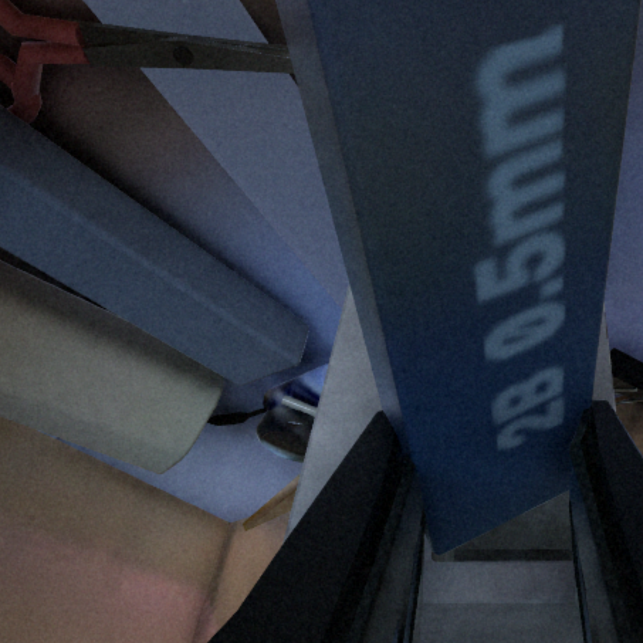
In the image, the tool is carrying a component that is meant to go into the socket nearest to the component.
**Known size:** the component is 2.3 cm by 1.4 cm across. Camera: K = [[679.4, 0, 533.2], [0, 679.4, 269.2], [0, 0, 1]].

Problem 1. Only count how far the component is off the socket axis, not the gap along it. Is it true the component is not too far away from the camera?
Yes
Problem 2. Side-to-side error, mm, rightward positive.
-2.4 mm
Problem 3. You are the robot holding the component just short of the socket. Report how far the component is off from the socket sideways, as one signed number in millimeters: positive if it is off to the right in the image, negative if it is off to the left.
-2.4 mm
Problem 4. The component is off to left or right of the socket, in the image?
Left
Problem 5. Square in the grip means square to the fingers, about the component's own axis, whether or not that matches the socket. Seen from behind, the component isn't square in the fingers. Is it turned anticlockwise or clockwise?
anticlockwise
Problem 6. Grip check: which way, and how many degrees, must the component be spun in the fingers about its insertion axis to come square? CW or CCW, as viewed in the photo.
CW 27°
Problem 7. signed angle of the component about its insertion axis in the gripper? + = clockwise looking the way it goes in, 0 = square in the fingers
-27°
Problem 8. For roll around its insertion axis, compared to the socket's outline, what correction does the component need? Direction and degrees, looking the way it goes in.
Clockwise 28°
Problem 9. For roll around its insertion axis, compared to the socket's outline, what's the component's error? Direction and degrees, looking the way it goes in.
Counterclockwise 28°
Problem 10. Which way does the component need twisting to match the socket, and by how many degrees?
Clockwise, 28°
